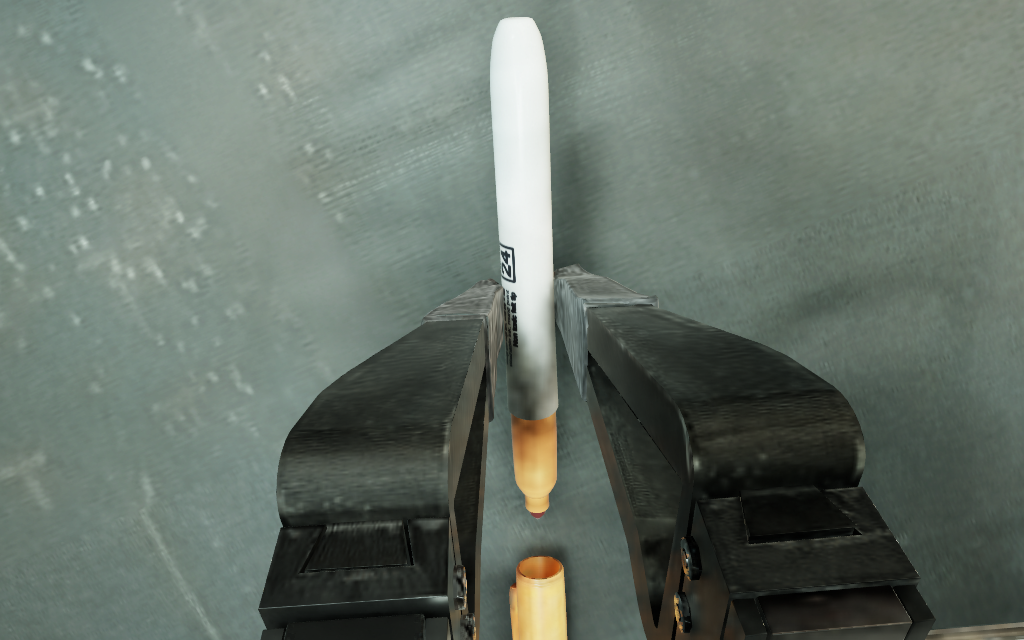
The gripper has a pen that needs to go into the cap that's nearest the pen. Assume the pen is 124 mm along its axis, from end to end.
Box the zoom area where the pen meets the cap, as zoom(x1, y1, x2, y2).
zoom(440, 390, 690, 640)
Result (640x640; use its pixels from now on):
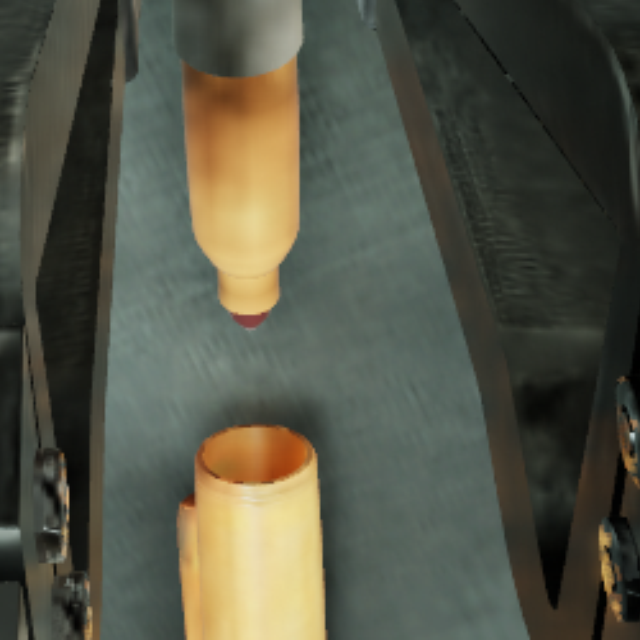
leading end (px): [250, 327]
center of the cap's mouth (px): [255, 453]
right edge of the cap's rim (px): [307, 451]
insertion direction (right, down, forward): [0.05, 0.99, 0.15]
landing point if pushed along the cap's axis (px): [256, 454]
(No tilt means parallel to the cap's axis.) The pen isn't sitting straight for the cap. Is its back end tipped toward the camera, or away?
Toward
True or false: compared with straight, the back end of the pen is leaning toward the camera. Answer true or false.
true
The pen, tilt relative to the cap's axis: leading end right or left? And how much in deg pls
0°
